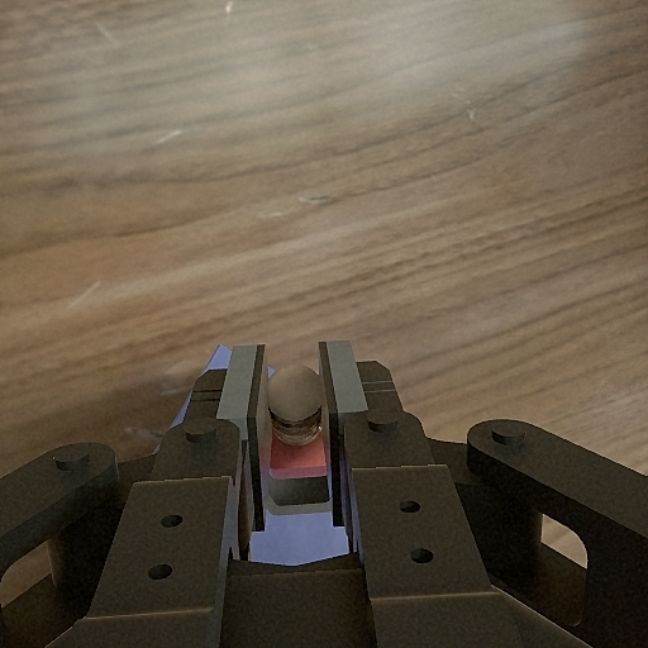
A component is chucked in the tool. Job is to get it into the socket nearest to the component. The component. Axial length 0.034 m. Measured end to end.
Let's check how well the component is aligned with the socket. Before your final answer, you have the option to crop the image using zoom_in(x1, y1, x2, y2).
zoom_in(160, 320, 380, 540)
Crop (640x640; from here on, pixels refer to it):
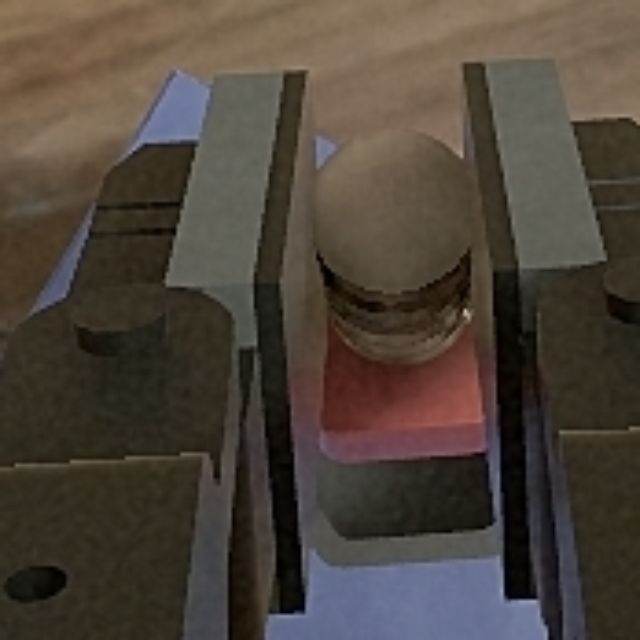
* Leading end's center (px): x=402, y=330
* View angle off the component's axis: 15°
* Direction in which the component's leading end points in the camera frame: [-0.01, 0.40, 0.92]
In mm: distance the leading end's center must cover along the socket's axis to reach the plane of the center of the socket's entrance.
Can't tell exactly from nearly end-on: about 15 to 36 mm. A side view would help.
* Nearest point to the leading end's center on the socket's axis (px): x=401, y=352
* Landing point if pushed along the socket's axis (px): x=409, y=386
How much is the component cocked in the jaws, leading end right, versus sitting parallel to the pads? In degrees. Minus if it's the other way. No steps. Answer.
0
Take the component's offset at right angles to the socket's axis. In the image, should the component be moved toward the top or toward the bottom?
Bottom
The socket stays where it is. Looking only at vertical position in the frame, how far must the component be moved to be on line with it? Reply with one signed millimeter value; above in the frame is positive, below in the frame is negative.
-2 mm
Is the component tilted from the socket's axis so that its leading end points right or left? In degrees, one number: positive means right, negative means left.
-1
